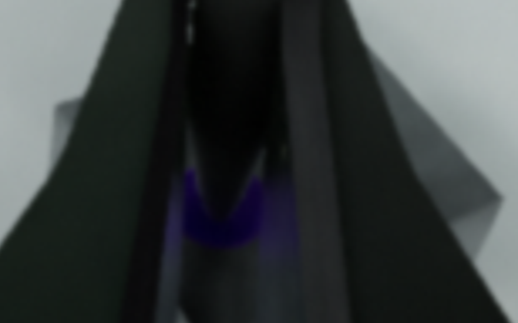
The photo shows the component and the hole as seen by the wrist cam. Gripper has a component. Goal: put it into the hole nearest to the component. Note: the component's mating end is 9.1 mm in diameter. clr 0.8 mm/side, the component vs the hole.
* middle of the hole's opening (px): (219,204)
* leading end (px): (219,212)
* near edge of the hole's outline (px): (210,243)
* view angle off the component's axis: 39 degrees
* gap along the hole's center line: 1 mm
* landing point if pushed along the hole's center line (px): (218,215)
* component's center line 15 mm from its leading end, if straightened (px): (241,119)
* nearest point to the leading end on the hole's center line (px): (220,200)
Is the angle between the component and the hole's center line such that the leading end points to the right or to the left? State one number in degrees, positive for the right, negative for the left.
5
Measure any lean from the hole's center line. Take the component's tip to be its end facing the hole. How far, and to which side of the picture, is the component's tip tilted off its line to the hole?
5° to the right
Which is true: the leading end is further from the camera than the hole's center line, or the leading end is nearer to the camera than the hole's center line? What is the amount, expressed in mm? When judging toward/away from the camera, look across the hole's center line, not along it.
2 mm nearer
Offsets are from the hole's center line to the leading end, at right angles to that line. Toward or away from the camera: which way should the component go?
Away from the camera
